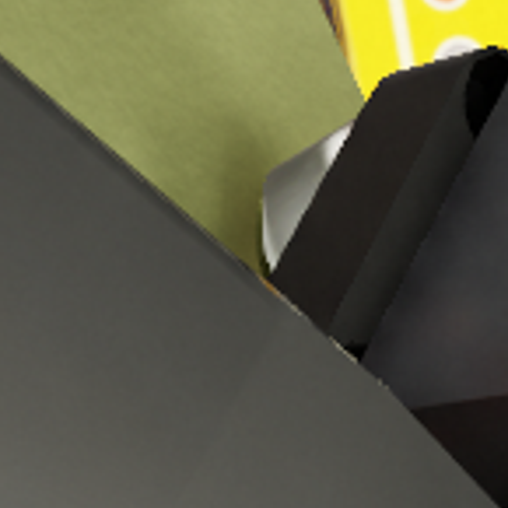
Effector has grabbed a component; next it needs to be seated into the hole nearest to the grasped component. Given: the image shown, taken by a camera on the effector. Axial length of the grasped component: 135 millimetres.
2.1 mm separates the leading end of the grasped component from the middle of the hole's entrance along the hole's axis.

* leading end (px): (292, 267)
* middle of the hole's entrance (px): (318, 271)
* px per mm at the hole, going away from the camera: 6.7
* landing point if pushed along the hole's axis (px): (272, 277)
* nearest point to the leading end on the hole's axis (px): (338, 261)

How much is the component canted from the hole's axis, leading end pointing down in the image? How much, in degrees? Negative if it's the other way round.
3

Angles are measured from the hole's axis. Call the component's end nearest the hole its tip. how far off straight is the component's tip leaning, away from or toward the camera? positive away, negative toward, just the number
-11°

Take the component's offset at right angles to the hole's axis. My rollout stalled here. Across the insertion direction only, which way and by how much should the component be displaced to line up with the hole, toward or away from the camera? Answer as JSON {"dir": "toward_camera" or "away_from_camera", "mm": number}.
{"dir": "away_from_camera", "mm": 6}
